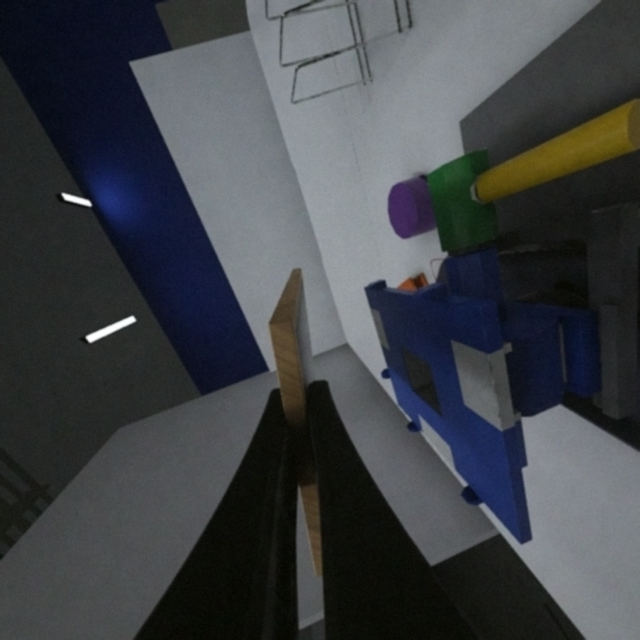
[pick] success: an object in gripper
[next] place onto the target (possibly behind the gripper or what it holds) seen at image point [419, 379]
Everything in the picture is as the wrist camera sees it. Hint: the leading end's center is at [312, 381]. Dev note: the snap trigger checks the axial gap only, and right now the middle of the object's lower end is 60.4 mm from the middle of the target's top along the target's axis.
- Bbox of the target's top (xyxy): [363, 286, 522, 548]
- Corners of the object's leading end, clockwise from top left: [301, 267], [317, 398], [330, 575], [291, 320]
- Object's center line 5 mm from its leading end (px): [303, 382]
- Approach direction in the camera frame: [0.93, -0.35, 0.08]
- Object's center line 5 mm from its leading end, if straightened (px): [303, 384]
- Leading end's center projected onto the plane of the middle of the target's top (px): [411, 341]
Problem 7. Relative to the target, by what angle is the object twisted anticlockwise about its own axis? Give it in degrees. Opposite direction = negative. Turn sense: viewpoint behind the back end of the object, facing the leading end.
-7
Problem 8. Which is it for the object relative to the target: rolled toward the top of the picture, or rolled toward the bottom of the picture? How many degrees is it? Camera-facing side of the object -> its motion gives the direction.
Down, 7 deg
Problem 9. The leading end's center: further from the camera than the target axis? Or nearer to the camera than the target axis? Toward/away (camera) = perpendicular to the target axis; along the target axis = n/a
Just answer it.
Nearer
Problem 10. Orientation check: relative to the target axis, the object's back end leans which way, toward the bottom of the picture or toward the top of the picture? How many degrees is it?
Up, 14 deg
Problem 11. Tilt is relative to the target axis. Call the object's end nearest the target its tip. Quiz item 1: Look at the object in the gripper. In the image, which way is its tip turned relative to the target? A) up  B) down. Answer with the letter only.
B
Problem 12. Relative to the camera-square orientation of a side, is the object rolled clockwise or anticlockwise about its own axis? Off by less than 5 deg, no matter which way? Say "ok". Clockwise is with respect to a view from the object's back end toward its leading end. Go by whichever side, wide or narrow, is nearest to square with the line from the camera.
Clockwise
